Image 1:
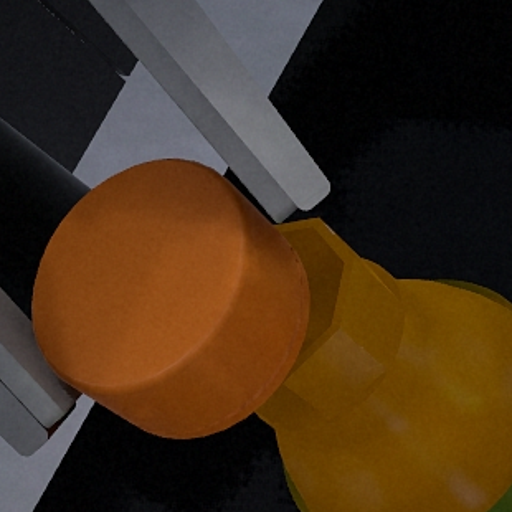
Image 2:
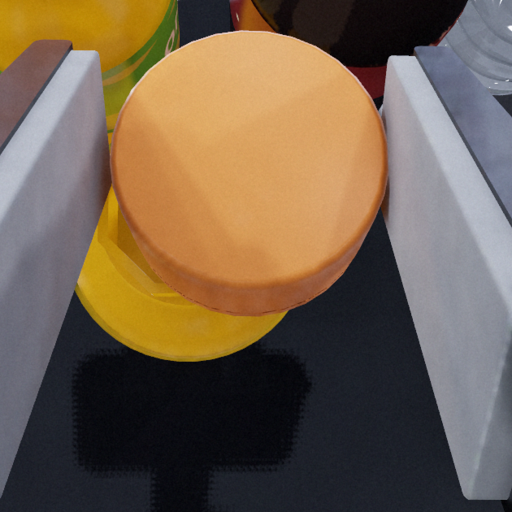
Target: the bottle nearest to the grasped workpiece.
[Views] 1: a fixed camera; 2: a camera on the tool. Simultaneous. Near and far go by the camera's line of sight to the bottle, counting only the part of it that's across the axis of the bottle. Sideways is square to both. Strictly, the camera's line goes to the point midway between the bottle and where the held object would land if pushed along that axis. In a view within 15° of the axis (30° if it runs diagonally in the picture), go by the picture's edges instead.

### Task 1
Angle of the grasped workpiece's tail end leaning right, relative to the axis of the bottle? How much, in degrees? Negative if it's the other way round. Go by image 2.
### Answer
-4
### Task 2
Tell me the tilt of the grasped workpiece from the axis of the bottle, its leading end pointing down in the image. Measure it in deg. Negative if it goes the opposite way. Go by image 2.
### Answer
9
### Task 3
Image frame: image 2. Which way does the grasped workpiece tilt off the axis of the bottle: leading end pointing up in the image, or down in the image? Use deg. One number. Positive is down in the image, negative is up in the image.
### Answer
9
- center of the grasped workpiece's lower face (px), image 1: (202, 326)
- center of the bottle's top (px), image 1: (270, 302)
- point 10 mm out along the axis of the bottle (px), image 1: (226, 267)
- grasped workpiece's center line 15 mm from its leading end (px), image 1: (143, 279)
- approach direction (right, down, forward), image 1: [0.57, 0.37, 0.73]
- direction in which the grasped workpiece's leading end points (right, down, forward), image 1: [0.46, 0.30, 0.84]
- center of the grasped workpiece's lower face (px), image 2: (249, 199)
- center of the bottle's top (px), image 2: (188, 204)
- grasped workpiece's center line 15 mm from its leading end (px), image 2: (250, 158)
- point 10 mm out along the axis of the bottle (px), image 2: (187, 192)
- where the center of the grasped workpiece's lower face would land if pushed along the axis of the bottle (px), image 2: (247, 205)
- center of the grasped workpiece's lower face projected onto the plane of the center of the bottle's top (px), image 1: (226, 344)
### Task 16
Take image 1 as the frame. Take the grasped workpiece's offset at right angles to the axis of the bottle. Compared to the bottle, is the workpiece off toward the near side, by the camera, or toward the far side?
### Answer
Toward the far side, 1.8 mm.
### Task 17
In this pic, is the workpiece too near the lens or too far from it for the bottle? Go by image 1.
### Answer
Too far
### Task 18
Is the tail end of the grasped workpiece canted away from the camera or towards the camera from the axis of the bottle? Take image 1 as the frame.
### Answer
towards
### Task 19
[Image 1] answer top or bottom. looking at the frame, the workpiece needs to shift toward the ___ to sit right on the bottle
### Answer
top
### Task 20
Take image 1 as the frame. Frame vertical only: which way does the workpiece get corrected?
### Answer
Toward the top
